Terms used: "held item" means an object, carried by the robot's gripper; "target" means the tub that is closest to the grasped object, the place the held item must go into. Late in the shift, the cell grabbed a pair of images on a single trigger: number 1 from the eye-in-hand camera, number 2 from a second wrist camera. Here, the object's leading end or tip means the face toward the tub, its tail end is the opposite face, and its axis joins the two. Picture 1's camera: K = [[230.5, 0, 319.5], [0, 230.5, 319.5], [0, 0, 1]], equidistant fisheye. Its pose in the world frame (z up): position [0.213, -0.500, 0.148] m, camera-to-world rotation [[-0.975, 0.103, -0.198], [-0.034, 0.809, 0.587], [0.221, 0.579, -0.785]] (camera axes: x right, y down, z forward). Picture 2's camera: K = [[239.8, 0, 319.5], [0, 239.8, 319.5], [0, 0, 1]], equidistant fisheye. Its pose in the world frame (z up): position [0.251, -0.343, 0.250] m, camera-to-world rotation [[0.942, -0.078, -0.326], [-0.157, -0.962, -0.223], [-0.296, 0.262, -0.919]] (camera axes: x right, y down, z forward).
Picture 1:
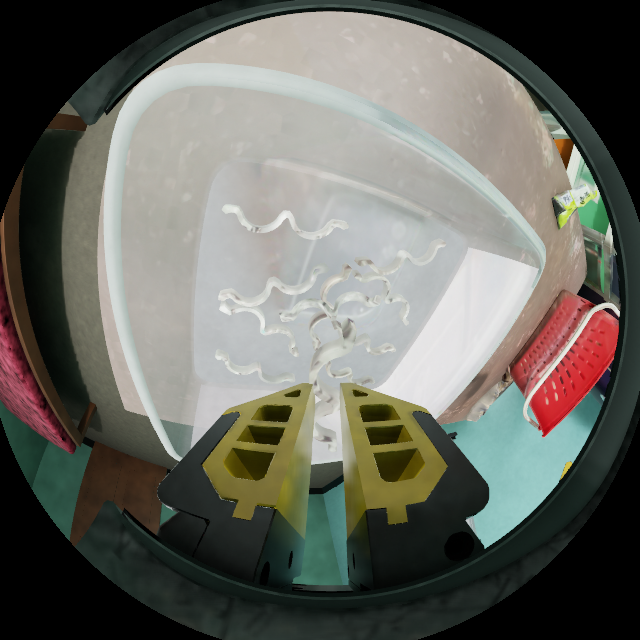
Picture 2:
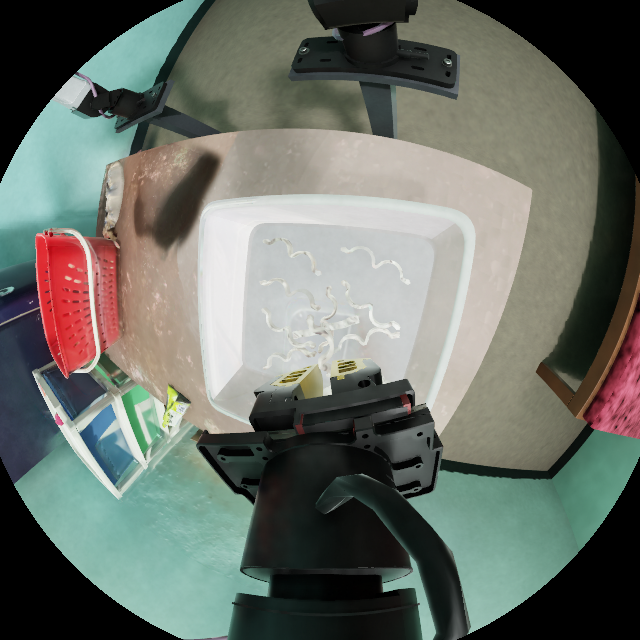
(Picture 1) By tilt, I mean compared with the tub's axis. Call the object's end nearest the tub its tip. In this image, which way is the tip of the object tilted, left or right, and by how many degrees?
Right, 10 degrees
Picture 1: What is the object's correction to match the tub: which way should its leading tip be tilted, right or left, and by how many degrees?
Left, 10 degrees
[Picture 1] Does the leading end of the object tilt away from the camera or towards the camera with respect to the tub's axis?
away
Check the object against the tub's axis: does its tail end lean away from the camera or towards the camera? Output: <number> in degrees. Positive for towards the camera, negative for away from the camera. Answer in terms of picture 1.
13
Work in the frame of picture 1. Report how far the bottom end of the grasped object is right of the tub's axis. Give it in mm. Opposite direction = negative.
-18.0
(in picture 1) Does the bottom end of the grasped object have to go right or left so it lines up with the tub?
right
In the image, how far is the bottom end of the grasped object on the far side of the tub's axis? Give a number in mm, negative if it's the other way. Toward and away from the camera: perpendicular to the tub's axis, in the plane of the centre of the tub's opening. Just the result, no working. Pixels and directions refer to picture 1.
-17.8
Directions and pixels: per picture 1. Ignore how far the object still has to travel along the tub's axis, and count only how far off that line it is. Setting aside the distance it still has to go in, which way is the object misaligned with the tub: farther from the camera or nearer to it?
Nearer
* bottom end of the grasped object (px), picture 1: [326, 394]
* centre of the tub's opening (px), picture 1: [362, 385]
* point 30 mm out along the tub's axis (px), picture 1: [383, 432]
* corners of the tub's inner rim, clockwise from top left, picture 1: [135, 86], [547, 259], [408, 443], [179, 459]
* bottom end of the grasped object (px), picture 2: [326, 359]
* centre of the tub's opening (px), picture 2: [300, 343]
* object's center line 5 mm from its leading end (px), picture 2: [326, 363]
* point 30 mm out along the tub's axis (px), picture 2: [285, 357]
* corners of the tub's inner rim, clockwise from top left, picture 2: [201, 210], [466, 222], [402, 463], [211, 406]
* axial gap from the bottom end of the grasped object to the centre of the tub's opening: 9.3 mm
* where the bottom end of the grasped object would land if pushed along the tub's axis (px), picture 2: [329, 355]
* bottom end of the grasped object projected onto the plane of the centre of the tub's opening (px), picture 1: [321, 378]
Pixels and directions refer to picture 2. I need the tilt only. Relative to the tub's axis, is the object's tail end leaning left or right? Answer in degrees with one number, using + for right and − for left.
15
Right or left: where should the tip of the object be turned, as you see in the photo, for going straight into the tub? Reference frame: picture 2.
right
